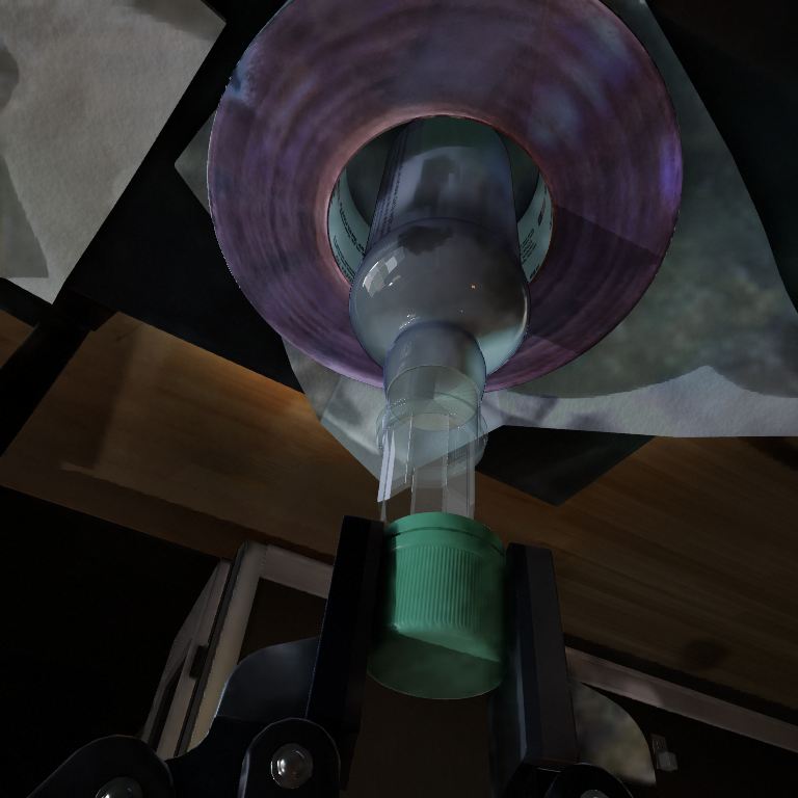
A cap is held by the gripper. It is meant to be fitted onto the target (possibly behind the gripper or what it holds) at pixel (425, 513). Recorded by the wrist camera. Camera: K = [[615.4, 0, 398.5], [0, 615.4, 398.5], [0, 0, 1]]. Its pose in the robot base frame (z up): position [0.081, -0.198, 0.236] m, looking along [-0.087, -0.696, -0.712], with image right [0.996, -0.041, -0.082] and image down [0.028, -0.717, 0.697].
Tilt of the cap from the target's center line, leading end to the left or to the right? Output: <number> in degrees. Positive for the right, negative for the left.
0.8

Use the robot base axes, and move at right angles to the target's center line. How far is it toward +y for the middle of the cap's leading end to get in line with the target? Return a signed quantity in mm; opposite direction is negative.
0.4
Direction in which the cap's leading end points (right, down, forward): [0.10, -0.65, 0.75]

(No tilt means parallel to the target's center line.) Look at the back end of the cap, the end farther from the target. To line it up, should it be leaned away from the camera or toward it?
Away

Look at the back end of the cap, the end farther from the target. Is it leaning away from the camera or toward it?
Toward it

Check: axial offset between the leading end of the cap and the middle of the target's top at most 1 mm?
No

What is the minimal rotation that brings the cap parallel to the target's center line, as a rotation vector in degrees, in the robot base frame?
[3, 1, 0]
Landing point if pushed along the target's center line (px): (441, 515)
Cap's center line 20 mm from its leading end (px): (434, 653)

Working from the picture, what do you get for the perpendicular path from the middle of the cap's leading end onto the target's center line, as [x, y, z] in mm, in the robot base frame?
[-3.1, 0.4, 0.0]
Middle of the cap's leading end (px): (439, 552)

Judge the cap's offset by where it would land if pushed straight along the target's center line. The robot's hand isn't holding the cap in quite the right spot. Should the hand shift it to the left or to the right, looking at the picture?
It should shift it to the left.

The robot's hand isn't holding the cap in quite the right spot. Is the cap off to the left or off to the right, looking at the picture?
It's off to the right.
